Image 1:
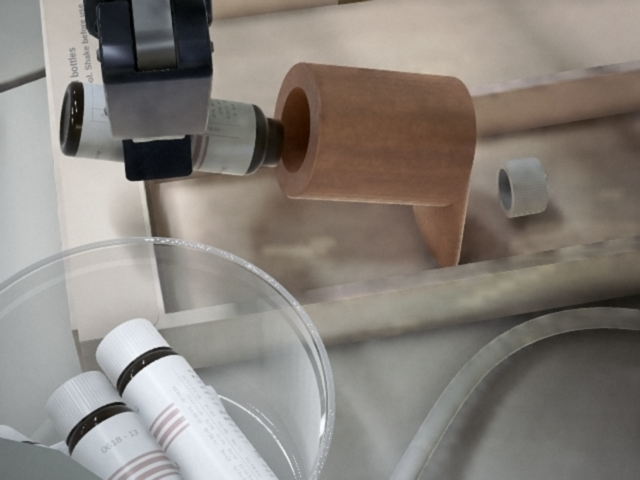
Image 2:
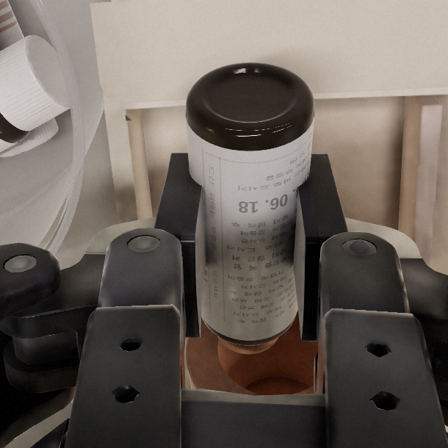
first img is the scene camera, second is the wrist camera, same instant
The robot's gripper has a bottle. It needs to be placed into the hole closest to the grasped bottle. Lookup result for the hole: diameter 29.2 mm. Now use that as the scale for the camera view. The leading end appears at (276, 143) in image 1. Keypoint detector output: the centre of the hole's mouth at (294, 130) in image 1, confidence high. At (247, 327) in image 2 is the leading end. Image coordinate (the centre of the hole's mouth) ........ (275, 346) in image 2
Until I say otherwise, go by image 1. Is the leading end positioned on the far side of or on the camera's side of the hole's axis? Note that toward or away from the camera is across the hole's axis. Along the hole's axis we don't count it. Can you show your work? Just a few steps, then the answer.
Image 1: leading end at (276, 143), hole at (294, 130)
Image 2: leading end at (247, 327), hole at (275, 346)
Let g be the gap along the axis, d the offset away from image 1's camera, and s the offset downward in image 1
s ≈ 4.7 mm
In image 1 it looks 5.7 mm out along the axis: 0.94 g + 0.35 d = 5.7
In image 2 it looks -6.5 mm across the axis (right is positive): 0.72 d - 0.69 s = -6.5
Solving: g = 7.7 mm, d = -4.5 mm
Answer: camera's side

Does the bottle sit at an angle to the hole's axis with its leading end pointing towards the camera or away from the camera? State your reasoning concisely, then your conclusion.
Leading end at (276, 143)
50 mm back along its center line: (127, 125)
If it were straight, that would be at (128, 132)
The difference has a component of 1.3 px away from the camera
At about 0.72 px/mm, that's 1.3 / 0.72 = 1.8 mm
Its tail end leans asin(1.8 / 50) = 2° that way, so its leading end points towards the camera
Answer: towards

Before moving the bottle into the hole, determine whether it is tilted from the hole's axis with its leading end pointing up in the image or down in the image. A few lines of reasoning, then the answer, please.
Leading end at (276, 143)
50 mm back along its center line: (127, 125)
If it were straight, that would be at (128, 132)
The difference has a component of 7.1 px up in the image
At about 3.15 px/mm, that's 7.1 / 3.15 = 2.3 mm
Its tail end leans asin(2.3 / 50) = 3° that way, so its leading end points down in the image
Answer: down
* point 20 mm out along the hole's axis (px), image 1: (238, 126)
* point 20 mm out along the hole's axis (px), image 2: (272, 295)
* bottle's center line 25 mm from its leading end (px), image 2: (248, 259)
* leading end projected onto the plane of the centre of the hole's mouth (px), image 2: (249, 346)
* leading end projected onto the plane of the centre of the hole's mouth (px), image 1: (298, 144)

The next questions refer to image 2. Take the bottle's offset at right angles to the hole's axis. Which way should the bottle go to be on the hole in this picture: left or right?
right

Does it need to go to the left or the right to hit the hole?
right
